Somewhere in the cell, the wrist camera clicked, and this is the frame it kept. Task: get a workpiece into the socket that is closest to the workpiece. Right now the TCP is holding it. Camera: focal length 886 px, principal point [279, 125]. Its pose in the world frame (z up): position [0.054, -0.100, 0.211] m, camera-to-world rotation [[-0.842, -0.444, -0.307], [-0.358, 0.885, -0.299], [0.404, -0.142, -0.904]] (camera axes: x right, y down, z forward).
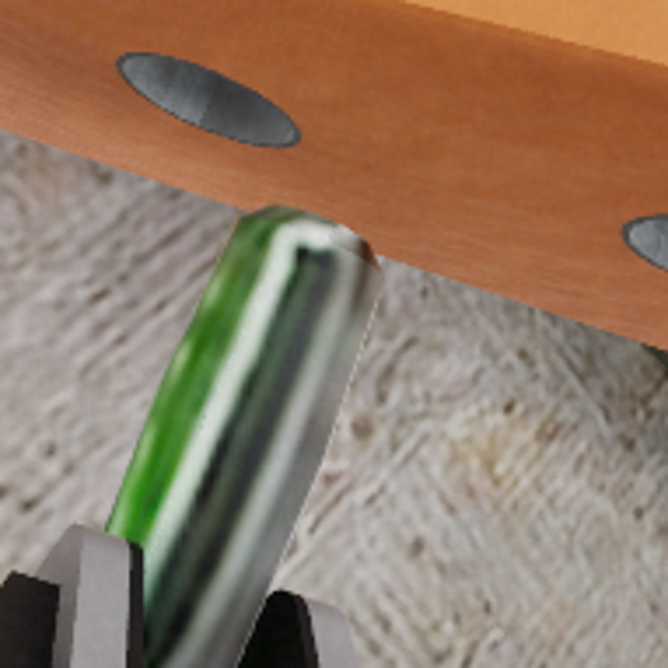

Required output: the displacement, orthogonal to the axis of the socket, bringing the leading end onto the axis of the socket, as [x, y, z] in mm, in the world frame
[17.4, 0.0, -7.2]
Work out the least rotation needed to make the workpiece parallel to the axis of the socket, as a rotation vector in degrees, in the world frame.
[1, 0, 1]
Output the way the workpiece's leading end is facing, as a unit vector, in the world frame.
[-0.01, -1.00, 0.02]
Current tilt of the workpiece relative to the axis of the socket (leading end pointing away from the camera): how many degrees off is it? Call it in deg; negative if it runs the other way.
-1
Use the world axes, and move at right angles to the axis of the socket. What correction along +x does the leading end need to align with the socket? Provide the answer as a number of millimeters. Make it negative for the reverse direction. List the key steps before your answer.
Move right ≈ -18.7 mm, along [-0.95, 0.00, 0.32]
Move farther from the camera ≈ 1.3 mm, along [-0.32, 0.00, -0.95]
x: -18.7 × -0.95 + 1.3 × -0.32 = 17.3 mm
=> 17.3
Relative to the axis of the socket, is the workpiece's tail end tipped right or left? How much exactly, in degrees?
Left, 1°
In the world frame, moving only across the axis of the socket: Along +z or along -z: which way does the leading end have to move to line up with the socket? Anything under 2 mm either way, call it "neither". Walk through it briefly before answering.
Move right ≈ -18.7 mm, along [-0.95, 0.00, 0.32]
Move farther from the camera ≈ 1.3 mm, along [-0.32, 0.00, -0.95]
z: -18.7 × 0.32 + 1.3 × -0.95 = -7.2 mm
=> -z
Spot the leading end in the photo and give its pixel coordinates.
[318, 228]
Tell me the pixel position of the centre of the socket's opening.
[208, 103]
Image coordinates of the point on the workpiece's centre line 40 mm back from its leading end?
[186, 558]
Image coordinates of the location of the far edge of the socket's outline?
[205, 128]
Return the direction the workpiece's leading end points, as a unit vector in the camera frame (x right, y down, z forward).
[0.38, -0.88, 0.29]
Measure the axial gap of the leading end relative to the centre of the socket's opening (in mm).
10.0 mm
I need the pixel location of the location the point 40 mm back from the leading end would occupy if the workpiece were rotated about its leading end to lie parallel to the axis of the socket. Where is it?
[193, 562]
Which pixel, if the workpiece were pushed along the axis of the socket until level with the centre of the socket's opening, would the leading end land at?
[345, 156]
